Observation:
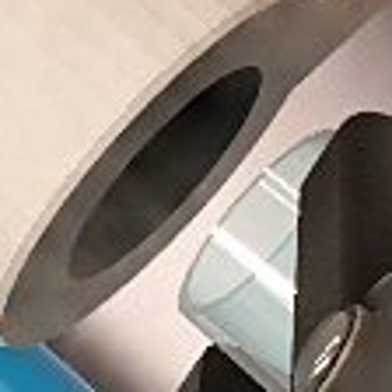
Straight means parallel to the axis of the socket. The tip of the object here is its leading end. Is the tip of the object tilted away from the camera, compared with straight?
Yes

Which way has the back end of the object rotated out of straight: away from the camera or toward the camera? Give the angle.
Toward the camera, 5°

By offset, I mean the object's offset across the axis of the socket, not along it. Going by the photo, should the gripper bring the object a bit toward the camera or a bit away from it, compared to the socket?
A bit toward the camera, 11.0 mm.

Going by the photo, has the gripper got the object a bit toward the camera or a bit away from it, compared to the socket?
A bit away from the camera, 11.0 mm.
